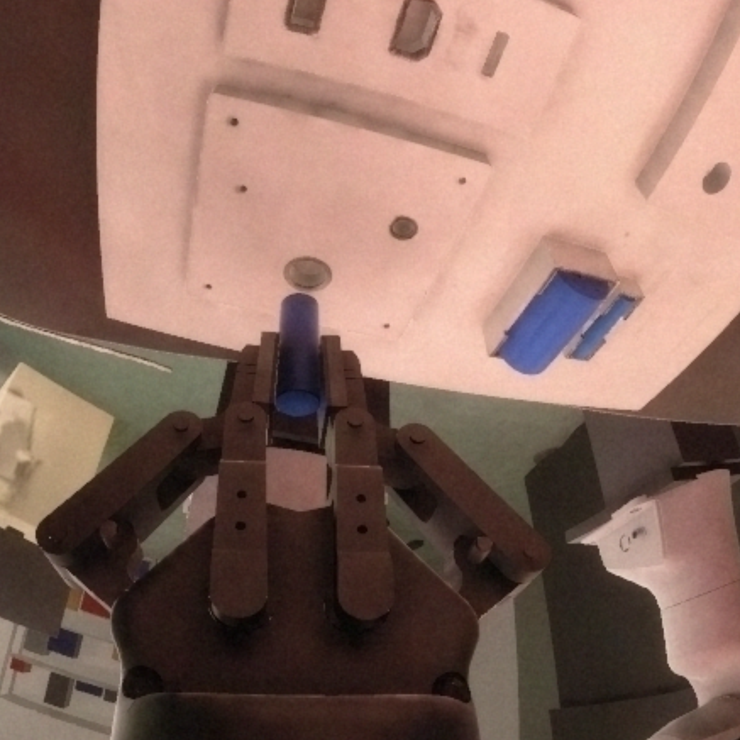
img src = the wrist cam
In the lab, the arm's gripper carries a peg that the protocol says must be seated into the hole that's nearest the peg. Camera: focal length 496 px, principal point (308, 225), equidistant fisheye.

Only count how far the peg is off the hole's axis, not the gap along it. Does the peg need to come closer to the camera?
No.
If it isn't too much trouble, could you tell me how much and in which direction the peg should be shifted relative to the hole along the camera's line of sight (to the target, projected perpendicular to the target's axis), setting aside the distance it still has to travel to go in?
4.2 mm away from the camera
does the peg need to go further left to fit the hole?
no
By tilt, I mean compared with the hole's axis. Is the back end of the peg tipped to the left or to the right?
right
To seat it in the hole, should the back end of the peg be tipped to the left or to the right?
left
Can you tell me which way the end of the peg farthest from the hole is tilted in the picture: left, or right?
Right
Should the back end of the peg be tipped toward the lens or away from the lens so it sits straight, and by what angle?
Away from the lens, 5.1°
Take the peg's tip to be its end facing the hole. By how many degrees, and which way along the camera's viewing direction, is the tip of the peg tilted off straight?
5.1° away from the camera
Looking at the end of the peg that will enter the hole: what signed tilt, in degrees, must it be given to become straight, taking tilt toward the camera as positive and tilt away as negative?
5.1°
